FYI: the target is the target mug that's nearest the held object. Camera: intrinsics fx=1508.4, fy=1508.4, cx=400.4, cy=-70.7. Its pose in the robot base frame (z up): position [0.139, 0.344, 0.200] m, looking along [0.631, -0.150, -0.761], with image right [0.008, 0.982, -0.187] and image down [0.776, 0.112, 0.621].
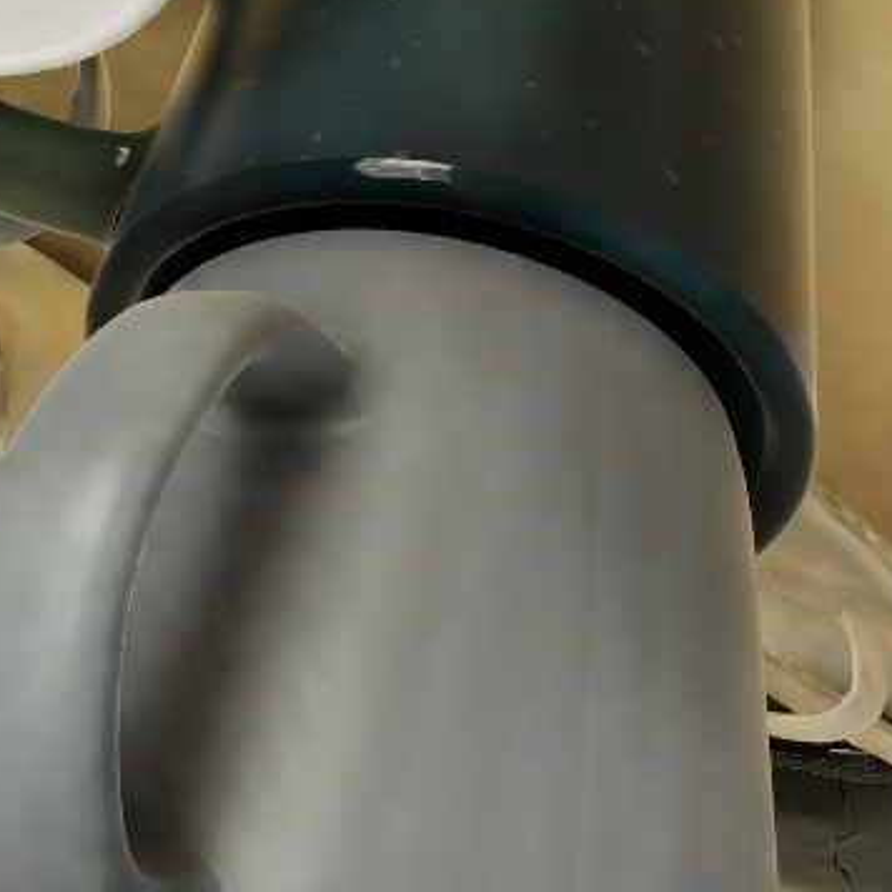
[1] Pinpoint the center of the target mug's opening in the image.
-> [433, 431]
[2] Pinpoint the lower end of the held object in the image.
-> [427, 425]
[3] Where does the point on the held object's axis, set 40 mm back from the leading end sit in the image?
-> [361, 758]
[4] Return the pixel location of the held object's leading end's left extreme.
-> [136, 359]
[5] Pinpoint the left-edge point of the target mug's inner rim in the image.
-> [110, 359]
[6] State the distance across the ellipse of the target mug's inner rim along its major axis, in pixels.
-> 672 px
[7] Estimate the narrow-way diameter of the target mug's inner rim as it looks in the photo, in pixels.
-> 380 px
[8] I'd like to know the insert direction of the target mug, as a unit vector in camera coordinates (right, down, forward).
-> [0.19, -0.62, 0.76]
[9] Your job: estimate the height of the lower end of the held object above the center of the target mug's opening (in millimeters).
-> 2.7 mm
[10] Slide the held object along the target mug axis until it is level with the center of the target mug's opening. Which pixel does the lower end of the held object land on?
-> [431, 406]
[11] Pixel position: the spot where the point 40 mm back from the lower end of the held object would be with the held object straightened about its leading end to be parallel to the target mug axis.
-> [361, 758]
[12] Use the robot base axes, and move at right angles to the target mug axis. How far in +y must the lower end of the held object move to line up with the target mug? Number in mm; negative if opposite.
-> 0.2
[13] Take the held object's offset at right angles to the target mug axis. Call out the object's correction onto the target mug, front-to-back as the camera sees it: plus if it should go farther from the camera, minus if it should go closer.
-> +5.5 mm
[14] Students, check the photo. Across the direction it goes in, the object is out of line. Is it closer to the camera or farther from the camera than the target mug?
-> Closer
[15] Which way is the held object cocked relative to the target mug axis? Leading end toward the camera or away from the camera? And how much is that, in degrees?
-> away, 0.2°
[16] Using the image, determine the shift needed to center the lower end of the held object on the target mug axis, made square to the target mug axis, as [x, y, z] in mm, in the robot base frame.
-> [5.5, 0.2, 0.0]
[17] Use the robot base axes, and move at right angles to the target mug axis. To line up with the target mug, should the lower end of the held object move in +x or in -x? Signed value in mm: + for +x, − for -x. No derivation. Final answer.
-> 5.5
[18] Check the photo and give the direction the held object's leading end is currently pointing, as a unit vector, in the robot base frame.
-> [0.00, 0.00, -1.00]
